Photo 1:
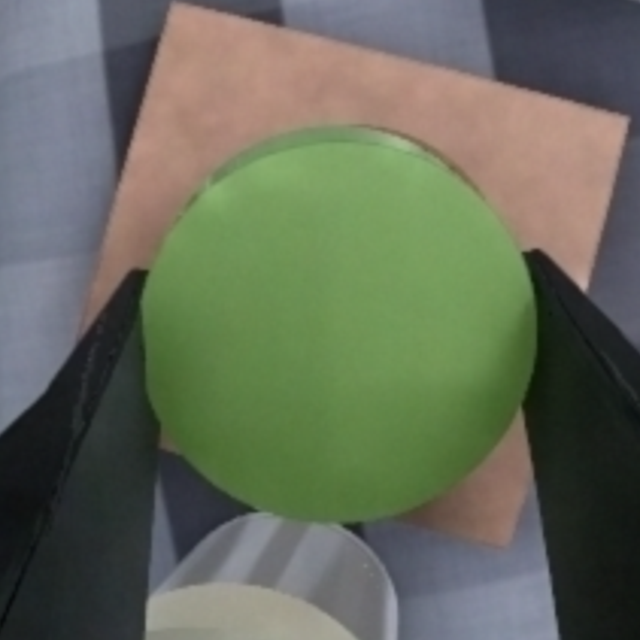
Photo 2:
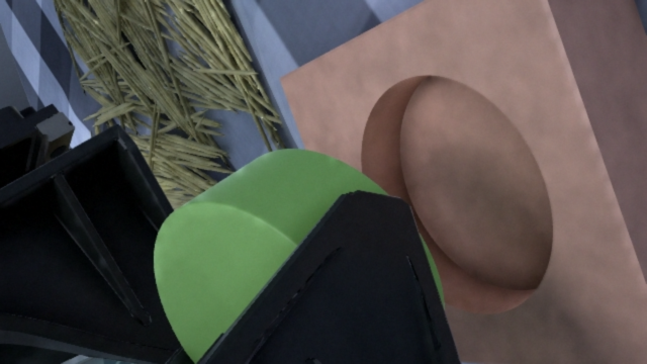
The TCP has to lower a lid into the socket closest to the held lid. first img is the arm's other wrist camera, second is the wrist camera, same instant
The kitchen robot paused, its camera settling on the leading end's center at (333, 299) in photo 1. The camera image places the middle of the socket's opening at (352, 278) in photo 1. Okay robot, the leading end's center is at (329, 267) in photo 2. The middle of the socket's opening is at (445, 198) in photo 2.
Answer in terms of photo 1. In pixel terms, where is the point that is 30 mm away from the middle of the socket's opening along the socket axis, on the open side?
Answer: (337, 283)

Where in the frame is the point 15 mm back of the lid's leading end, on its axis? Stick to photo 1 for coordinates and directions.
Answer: (337, 328)

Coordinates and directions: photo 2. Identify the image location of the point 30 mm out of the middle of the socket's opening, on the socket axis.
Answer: (340, 248)

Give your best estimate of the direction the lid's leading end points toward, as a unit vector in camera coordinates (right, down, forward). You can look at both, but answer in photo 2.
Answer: [0.59, -0.44, 0.68]

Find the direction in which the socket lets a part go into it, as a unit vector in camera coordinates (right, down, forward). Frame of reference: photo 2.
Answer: [0.76, -0.32, 0.56]

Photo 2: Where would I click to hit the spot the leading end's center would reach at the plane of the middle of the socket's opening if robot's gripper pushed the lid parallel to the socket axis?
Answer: (450, 207)

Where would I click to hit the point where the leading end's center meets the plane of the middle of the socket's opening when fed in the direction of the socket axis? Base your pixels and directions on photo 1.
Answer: (350, 291)

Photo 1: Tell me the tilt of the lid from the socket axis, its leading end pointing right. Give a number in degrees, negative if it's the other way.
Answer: -7

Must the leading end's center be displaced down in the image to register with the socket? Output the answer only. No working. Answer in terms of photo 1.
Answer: No

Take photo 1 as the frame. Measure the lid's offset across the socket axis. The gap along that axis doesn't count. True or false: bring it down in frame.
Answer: False

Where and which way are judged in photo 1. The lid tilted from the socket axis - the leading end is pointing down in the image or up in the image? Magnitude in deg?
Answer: 12° up

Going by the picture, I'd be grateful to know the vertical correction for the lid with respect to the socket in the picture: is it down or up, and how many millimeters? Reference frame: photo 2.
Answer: Up, 2.2 mm

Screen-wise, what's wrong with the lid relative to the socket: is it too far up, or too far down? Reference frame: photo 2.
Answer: It's too far down on the screen.

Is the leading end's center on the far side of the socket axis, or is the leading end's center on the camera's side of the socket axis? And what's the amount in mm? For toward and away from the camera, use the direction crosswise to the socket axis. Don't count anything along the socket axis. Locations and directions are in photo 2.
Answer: 0.0 mm
